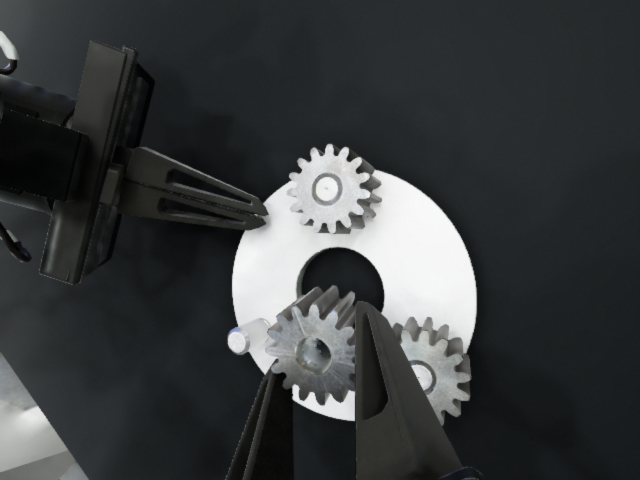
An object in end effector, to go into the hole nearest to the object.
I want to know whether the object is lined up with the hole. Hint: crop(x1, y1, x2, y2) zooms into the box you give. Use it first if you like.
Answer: crop(280, 170, 500, 390)
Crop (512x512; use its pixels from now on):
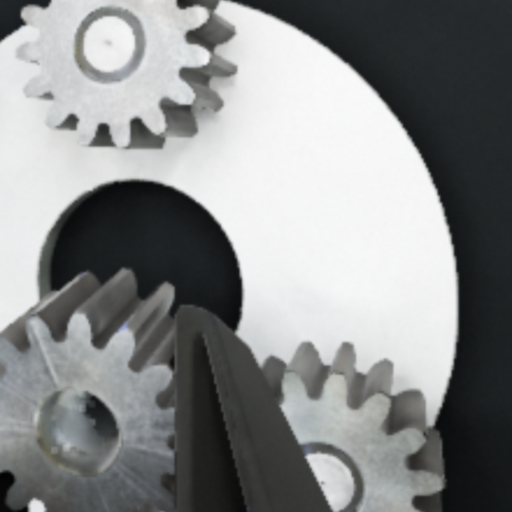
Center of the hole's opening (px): [134, 287]
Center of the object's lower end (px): [123, 371]
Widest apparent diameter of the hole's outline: 219 px
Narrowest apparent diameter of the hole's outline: 201 px
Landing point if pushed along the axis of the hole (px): [162, 341]
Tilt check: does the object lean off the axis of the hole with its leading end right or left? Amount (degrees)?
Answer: Left, 2 deg
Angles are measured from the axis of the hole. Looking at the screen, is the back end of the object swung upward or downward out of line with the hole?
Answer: downward
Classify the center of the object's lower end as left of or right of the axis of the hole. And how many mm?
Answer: Right, 6.6 mm
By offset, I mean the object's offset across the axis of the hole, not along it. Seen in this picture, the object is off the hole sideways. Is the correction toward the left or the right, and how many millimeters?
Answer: Toward the left, 6.6 mm
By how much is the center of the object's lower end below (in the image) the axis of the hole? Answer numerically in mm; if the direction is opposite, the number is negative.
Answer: 11.9
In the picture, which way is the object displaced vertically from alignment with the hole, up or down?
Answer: Down
